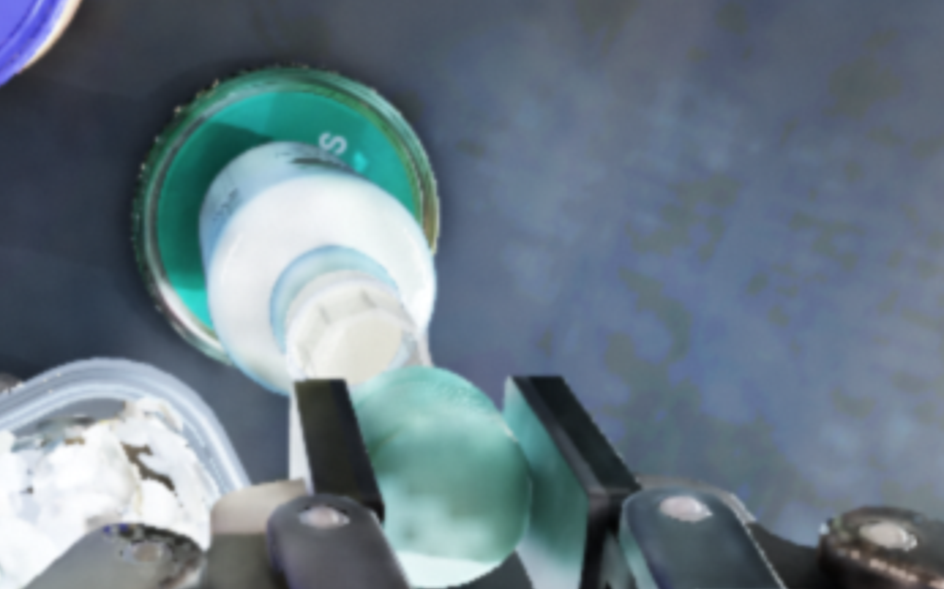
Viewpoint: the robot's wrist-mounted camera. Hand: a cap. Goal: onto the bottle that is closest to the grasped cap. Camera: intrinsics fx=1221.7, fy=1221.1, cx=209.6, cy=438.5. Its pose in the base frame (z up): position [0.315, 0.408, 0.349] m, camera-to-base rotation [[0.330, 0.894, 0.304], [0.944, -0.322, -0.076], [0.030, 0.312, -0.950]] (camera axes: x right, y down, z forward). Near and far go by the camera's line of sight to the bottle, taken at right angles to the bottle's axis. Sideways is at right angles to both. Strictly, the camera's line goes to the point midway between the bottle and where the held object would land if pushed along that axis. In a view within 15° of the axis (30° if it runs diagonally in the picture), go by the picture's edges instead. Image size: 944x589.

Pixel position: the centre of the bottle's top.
(370, 372)

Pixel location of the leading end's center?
(412, 447)

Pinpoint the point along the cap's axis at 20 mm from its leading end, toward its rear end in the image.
(439, 502)

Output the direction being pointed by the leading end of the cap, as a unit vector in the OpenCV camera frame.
[-0.02, -0.35, 0.94]

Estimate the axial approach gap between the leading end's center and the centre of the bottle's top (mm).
20 mm

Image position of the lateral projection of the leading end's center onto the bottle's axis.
(391, 408)

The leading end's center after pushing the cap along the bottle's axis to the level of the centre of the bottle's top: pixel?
(388, 407)

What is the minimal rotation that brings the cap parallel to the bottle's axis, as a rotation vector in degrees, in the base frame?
[-1, -2, 0]

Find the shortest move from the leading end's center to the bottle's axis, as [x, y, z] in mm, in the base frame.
[-6.7, -1.1, 0.0]

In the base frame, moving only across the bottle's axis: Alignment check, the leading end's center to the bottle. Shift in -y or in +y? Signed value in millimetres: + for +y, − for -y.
-1

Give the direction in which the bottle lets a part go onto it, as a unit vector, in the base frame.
[0.00, 0.00, -1.00]

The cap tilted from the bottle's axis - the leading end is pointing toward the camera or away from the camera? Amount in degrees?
Toward, 2°

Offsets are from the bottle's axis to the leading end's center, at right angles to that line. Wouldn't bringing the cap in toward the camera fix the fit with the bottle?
Yes

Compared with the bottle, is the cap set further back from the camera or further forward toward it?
Further back
